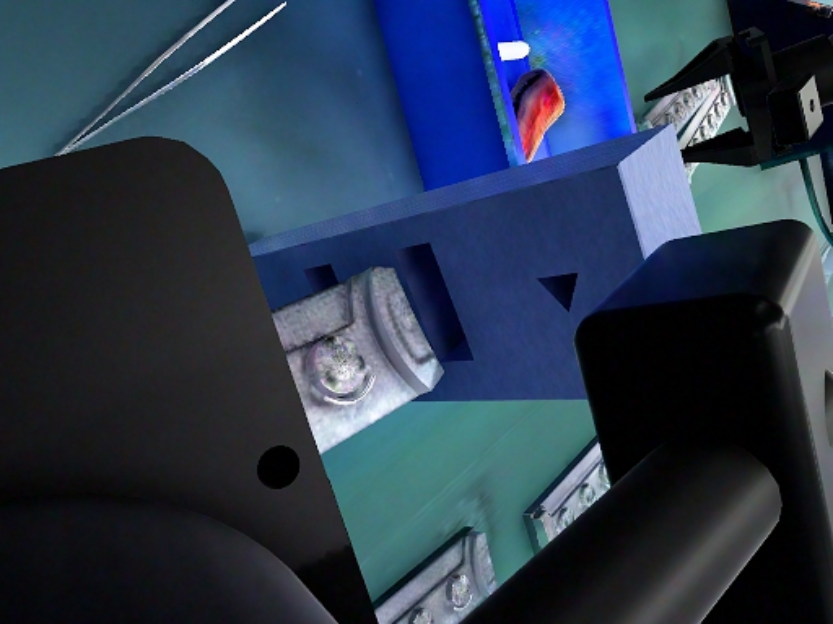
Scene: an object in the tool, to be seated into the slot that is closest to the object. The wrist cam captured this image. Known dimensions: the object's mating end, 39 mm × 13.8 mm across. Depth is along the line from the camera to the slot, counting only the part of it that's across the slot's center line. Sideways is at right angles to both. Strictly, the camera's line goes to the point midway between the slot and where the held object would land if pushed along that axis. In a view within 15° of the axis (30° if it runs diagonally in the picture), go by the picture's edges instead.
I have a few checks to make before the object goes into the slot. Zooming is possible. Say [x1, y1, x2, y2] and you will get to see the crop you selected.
[270, 190, 540, 460]
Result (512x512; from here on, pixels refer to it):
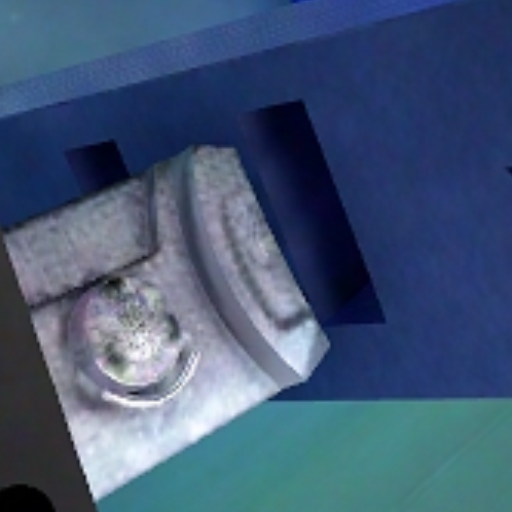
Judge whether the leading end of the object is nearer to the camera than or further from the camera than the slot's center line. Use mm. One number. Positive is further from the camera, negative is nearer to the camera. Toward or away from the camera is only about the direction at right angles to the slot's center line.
+0.2
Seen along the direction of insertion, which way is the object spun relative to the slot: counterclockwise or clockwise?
It's spun counterclockwise.
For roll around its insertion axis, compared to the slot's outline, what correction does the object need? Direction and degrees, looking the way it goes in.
Clockwise 14°
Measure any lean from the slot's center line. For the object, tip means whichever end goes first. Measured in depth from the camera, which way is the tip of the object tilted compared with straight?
Toward the camera
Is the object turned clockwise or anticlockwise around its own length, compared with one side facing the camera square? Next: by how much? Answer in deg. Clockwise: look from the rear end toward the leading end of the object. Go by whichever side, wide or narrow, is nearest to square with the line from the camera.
clockwise, 1°
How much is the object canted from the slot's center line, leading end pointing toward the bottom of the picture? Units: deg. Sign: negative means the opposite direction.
+9
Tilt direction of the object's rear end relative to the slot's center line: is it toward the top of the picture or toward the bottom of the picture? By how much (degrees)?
up, 9°
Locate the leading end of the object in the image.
[258, 258]
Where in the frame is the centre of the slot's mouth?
[311, 218]
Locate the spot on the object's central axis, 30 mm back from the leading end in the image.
[108, 332]
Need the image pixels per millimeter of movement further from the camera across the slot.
4.4
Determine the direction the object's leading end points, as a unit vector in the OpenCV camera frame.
[0.70, -0.34, 0.63]
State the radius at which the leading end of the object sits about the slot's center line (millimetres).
0.3 mm
